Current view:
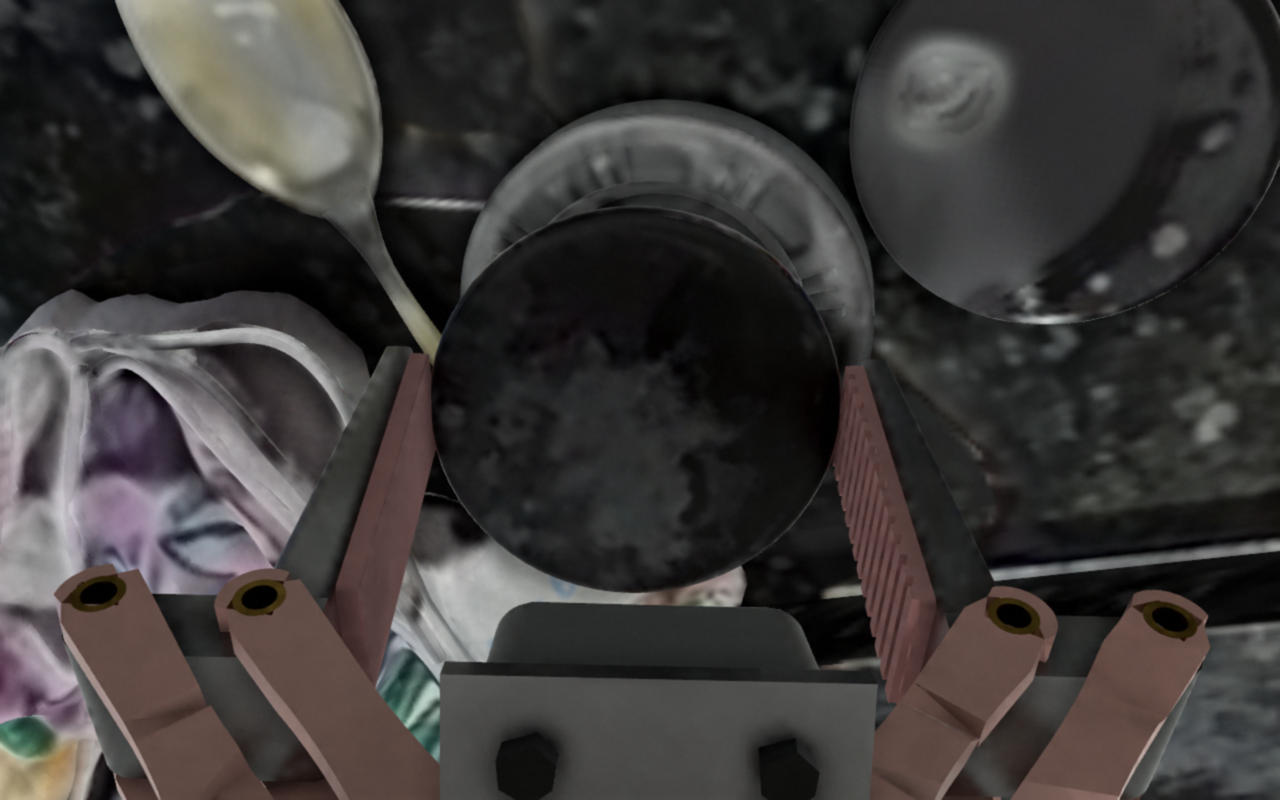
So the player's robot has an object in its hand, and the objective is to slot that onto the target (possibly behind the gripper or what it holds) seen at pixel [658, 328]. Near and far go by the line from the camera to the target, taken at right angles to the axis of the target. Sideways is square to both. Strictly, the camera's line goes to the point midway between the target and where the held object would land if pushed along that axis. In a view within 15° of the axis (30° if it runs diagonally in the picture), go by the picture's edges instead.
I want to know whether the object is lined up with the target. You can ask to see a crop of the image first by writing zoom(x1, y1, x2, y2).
zoom(280, 0, 1050, 770)
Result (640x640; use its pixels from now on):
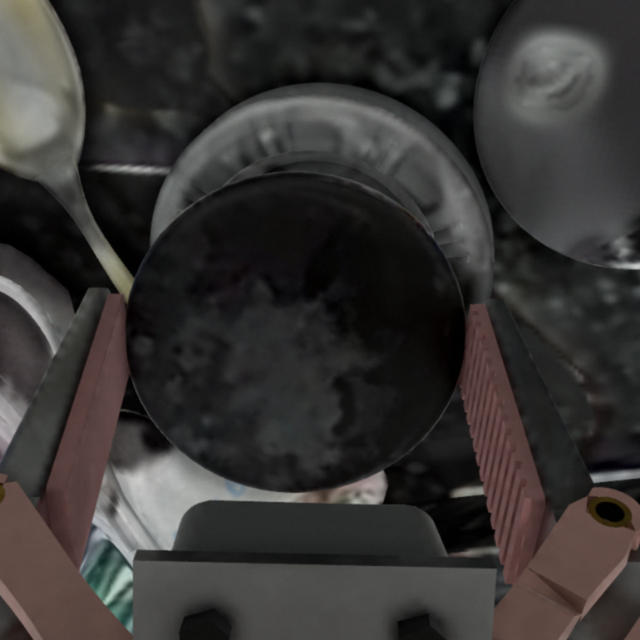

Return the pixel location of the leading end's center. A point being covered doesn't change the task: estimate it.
(295, 338)

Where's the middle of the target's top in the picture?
(314, 273)

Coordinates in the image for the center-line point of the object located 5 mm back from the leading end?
(295, 347)

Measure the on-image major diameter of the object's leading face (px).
337 px

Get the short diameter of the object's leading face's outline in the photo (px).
313 px

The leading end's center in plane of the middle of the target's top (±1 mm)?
no

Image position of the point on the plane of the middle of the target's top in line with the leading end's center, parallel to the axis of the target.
(311, 302)

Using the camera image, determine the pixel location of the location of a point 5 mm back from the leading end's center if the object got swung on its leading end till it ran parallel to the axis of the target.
(290, 349)

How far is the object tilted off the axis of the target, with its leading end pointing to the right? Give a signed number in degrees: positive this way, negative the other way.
-8

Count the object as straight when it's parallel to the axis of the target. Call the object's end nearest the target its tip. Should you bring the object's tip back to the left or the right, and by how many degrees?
The right, 8°

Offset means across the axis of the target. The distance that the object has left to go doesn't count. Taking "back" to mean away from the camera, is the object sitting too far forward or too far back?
too far back

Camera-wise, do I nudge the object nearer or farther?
nearer

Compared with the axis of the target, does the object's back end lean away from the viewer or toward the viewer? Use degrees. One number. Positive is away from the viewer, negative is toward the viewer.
-10

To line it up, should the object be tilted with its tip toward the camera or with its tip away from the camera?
Tilt it 10° with its tip toward the camera.
